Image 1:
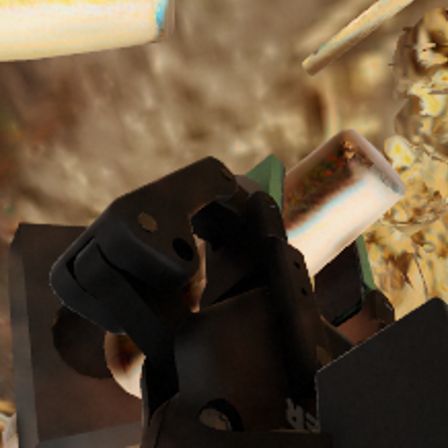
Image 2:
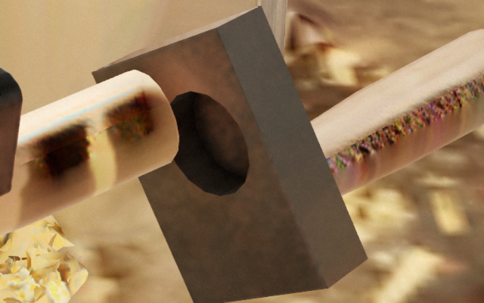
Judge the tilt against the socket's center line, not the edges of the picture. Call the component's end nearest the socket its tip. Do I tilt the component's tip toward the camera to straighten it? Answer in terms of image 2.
No.

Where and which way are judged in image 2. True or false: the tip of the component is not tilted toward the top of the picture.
True

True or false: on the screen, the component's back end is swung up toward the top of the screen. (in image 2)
True

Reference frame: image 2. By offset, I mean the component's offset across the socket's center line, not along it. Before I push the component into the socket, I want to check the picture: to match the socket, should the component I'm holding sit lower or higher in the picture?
lower

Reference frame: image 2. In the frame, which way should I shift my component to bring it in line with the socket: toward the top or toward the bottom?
bottom

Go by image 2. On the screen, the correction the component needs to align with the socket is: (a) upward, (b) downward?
(b) downward

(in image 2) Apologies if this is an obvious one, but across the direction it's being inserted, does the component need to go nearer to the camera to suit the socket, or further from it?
nearer

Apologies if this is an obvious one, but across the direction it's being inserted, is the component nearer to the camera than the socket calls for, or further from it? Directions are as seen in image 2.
further
